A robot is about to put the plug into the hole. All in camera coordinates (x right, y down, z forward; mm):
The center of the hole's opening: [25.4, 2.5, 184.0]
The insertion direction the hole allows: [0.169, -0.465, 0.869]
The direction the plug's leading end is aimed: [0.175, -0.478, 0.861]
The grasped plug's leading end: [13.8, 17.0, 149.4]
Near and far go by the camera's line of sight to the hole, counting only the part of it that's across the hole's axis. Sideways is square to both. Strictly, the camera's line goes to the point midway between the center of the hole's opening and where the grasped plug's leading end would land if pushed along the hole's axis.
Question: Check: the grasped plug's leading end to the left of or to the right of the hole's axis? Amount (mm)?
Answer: 5.3 mm left
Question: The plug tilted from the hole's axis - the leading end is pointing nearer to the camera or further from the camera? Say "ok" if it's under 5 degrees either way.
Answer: ok
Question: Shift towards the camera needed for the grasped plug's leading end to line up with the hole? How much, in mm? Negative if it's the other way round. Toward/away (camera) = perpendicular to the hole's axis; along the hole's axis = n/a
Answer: -3.2
